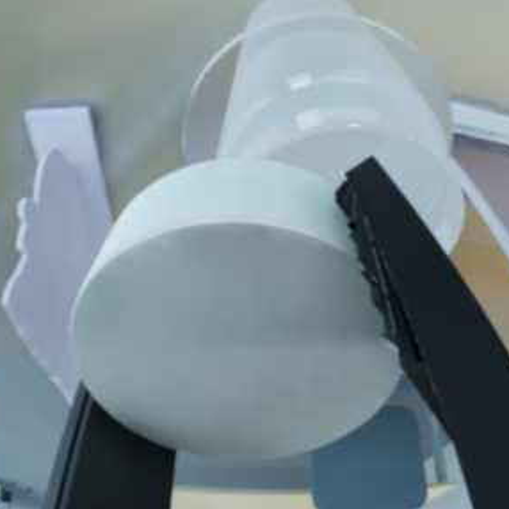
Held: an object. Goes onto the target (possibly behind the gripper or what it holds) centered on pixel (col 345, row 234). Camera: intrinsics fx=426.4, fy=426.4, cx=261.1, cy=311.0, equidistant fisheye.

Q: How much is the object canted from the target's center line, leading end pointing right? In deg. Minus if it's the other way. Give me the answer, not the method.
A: -2
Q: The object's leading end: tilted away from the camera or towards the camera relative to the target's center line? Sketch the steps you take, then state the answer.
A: Leading end at (242, 293)
20 mm back along its center line: (239, 352)
If it were straight, that would be at (240, 365)
The difference has a component of 11.2 px towards the camera
At about 2.45 px/mm, that's 11.2 / 2.45 = 4.6 mm
Its back end leans asin(4.6 / 20) = 13° that way, so its leading end points away from the camera
Answer: Away
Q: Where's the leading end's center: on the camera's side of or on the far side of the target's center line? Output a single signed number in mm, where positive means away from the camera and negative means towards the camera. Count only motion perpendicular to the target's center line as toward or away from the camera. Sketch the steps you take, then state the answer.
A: Leading end at (242, 293), target at (345, 234)
Gap along the axis ≈ 14.3 mm
Pushed straight on, it lands at (243, 251)
Its miss has a component of 9.6 px away from the camera
Scale that way ≈ 2.74 px/mm
Offset = 9.6 / 2.74 = 3.5 mm
Answer: 3.5
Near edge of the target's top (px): (348, 122)
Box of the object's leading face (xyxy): [103, 157, 382, 384]
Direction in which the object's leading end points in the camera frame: [-0.01, -0.65, 0.76]
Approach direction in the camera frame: [0.00, -0.80, 0.59]
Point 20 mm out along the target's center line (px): (356, 295)
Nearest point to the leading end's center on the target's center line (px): (353, 276)
